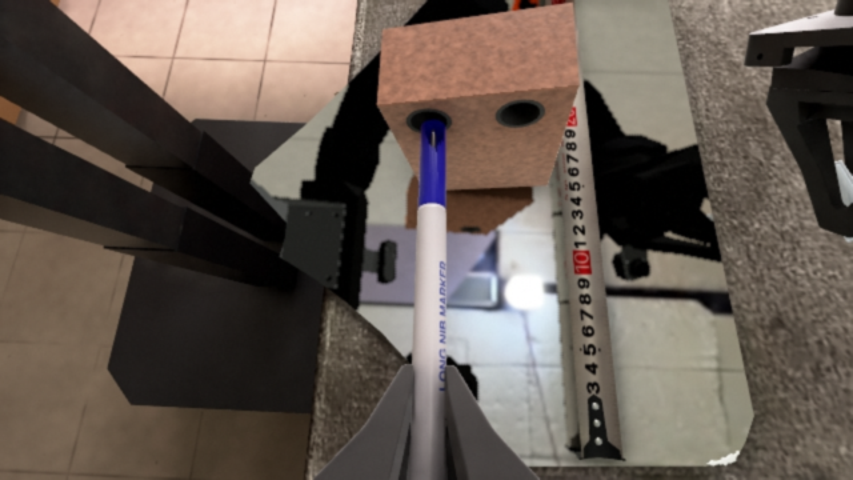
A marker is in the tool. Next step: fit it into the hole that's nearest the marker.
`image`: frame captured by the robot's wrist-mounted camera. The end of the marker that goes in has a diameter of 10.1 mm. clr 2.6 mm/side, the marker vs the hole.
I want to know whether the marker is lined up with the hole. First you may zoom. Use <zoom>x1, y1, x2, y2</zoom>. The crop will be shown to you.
<zoom>370, 90, 520, 240</zoom>
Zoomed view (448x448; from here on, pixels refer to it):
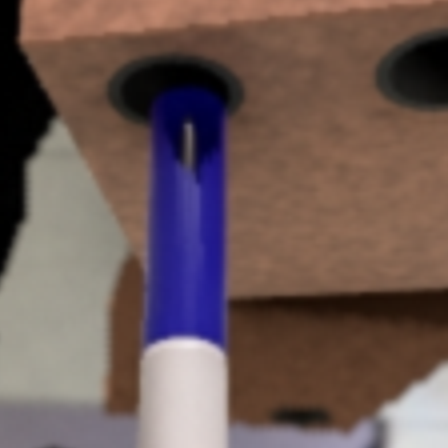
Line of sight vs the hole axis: 58°
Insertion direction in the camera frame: [0.03, -0.97, 0.24]

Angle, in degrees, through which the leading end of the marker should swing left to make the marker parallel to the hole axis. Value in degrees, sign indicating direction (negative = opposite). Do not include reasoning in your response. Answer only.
-1
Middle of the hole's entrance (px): [175, 95]

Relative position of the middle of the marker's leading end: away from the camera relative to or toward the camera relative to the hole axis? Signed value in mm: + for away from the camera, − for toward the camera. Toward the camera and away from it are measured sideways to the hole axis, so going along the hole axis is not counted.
-2.1
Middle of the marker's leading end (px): [188, 112]
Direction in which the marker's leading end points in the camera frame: [0.02, -0.91, 0.42]
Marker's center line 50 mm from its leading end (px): [182, 445]

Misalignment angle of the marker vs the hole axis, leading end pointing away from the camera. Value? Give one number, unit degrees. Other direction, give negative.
11

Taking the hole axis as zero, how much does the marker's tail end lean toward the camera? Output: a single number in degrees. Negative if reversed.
11
